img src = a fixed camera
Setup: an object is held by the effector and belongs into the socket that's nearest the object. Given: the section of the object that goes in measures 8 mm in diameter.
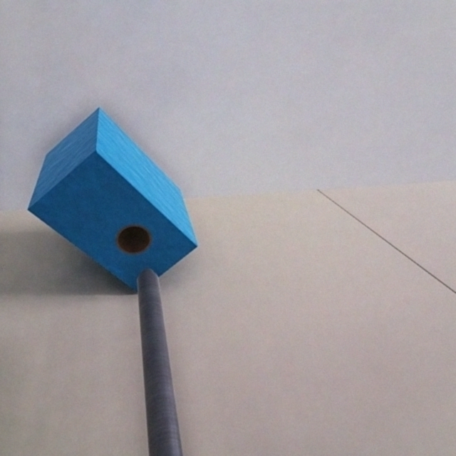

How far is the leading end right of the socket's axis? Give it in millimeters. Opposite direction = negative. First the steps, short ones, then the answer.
Leading end at (147, 273), socket at (133, 239)
Gap along the axis ≈ 27.2 mm
Pushed straight in, it lands at (142, 236)
Its miss has a component of 8.9 px right
Scale that way ≈ 2.33 px/mm
Offset = 8.9 / 2.33 = 3.8 mm
Final answer: 3.8

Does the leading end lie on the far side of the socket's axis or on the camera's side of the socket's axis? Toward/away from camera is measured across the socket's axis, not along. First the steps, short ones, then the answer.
Leading end at (147, 273), socket at (133, 239)
Gap along the axis ≈ 27.2 mm
Pushed straight in, it lands at (142, 236)
Its miss has a component of 2.6 px towards the camera
Scale that way ≈ 1.93 px/mm
Offset = 2.6 / 1.93 = 1.3 mm
Final answer: Camera's side

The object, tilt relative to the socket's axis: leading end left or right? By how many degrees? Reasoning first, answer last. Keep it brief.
Leading end at (147, 273)
50 mm back along its center line: (157, 377)
If it were straight, that would be at (160, 378)
The difference has a component of 2.1 px left
At about 3.58 px/mm, that's 2.1 / 3.58 = 0.6 mm
Its rear end leans asin(0.6 / 50) = 1° that way, so its leading end points right
Final answer: 1° right

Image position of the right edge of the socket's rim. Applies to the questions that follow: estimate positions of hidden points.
(149, 238)
